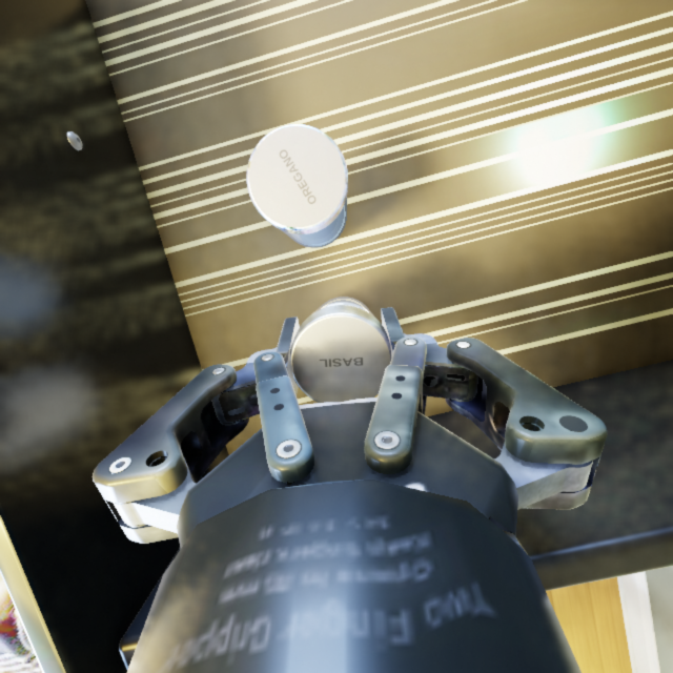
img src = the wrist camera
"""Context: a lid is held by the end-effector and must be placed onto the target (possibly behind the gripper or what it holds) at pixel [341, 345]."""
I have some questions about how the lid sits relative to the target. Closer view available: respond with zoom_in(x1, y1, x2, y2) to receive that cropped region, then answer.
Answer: zoom_in(260, 270, 430, 440)
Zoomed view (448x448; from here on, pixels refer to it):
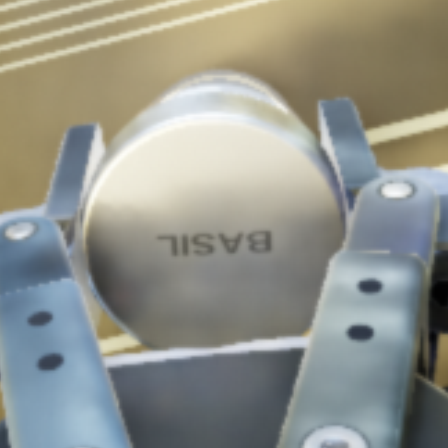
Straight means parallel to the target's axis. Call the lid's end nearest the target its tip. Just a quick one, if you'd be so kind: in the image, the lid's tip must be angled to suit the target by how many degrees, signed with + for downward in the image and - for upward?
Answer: +12°
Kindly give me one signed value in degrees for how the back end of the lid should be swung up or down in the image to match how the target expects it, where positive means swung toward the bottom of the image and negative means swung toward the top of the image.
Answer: -12°
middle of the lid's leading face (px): [215, 214]
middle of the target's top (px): [216, 200]
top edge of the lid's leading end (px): [215, 89]
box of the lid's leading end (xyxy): [88, 90, 342, 326]
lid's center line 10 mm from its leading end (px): [214, 237]
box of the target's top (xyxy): [106, 89, 325, 306]
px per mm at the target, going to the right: 5.3
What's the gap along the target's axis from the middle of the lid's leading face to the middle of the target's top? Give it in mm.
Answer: Unclear from nearly end-on: roughly 12 to 31 mm. A look from the side would help.
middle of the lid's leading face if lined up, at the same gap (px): [214, 214]
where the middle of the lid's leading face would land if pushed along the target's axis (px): [216, 200]
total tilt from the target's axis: 12 deg
